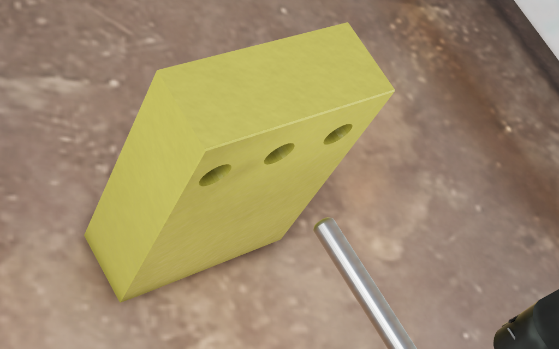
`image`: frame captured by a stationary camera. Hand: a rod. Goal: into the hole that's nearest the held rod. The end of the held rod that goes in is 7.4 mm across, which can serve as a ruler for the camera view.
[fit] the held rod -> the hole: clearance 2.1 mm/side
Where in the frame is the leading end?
(321, 222)
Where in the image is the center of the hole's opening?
(279, 153)
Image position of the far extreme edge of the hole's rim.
(282, 158)
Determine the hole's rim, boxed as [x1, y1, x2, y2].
[263, 143, 294, 164]
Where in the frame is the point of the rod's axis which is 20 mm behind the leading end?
(355, 276)
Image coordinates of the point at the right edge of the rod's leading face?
(331, 215)
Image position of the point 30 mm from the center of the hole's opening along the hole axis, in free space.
(327, 230)
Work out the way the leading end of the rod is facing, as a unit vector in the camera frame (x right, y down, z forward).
[-0.51, -0.81, 0.30]
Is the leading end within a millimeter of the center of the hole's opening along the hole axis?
no
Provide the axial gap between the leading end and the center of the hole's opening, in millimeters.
28
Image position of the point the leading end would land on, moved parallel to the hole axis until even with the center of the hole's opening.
(276, 150)
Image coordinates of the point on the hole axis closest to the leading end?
(324, 224)
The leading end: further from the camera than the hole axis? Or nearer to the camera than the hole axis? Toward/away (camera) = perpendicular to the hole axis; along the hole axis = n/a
nearer
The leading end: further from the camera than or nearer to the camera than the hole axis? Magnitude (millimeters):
5 mm nearer
